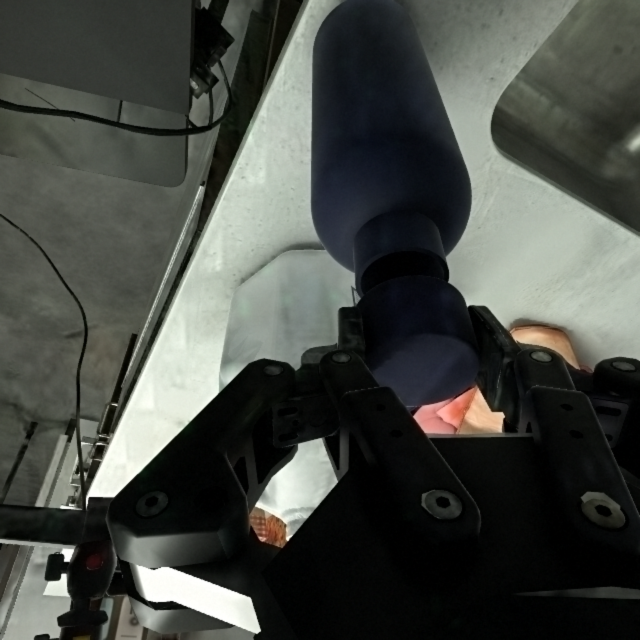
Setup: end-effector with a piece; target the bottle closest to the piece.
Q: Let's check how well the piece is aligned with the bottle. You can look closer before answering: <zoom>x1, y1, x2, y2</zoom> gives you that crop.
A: <zoom>280, 180, 520, 420</zoom>
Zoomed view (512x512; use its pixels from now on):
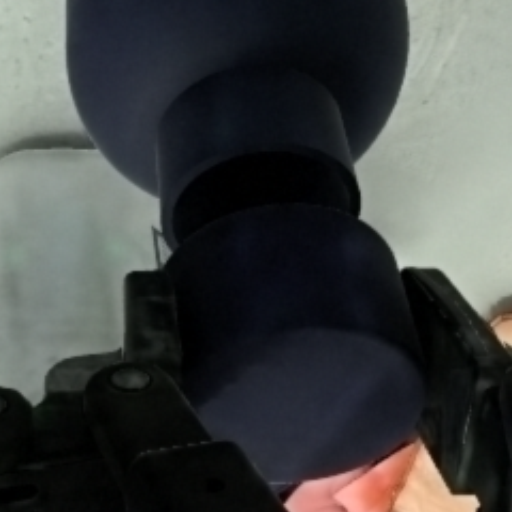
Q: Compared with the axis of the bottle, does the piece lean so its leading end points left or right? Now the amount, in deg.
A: 0.1 deg right
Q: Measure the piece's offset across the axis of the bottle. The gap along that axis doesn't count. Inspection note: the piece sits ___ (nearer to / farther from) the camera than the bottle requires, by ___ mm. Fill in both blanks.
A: Farther from, 4.0 mm
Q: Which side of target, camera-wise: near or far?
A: Far.
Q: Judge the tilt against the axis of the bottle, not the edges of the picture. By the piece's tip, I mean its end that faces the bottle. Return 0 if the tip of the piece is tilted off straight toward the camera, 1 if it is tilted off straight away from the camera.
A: 1
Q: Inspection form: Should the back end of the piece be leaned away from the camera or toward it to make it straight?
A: The back end should be leaned 3.9° away from the camera.
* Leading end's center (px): [274, 289]
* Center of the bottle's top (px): [259, 217]
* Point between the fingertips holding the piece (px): [277, 315]
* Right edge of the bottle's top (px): [362, 199]
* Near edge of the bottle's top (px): [247, 144]
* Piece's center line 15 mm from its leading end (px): [284, 354]
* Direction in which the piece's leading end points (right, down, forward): [0.01, -0.74, 0.68]
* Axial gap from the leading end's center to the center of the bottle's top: 14.2 mm
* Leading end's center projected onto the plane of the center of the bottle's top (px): [264, 231]
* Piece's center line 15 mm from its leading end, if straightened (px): [285, 358]
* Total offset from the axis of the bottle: 4.0 mm
